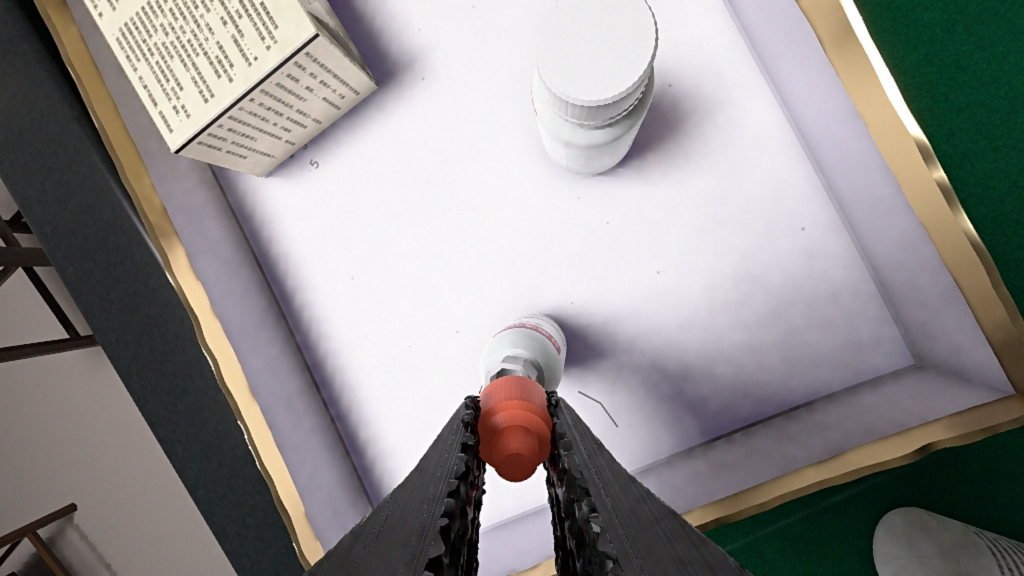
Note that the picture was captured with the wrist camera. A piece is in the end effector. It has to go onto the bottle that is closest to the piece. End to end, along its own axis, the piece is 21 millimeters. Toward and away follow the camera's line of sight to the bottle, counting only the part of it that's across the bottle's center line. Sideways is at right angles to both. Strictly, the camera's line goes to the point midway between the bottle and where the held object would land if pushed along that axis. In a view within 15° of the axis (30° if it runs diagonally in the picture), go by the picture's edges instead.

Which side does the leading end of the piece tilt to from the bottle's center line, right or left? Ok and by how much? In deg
13° left
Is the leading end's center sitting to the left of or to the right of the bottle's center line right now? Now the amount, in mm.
3.5 mm right
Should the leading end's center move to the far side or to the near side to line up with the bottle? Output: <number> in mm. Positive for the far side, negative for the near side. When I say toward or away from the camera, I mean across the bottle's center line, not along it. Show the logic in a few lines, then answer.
Leading end at (513, 410), bottle at (508, 388)
Gap along the axis ≈ 8.8 mm
Pushed straight on, it lands at (518, 398)
Its miss has a component of 3.7 px to the far side
Scale that way ≈ 3.58 px/mm
Offset = 3.7 / 3.58 = 1.0 mm
Answer: -1.0
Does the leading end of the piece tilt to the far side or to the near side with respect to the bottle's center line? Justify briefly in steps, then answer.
Leading end at (513, 410)
20 mm back along its center line: (515, 464)
If it were straight, that would be at (497, 448)
The difference has a component of 7.0 px to the far side
At about 4.82 px/mm, that's 7.0 / 4.82 = 1.5 mm
Its back end leans asin(1.5 / 20) = 4° that way, so its leading end points to the near side
Answer: near side
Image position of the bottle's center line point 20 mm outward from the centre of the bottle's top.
(493, 417)
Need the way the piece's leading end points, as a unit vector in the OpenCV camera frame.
[-0.02, -0.22, 0.98]
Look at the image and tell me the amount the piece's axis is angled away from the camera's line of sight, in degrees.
30
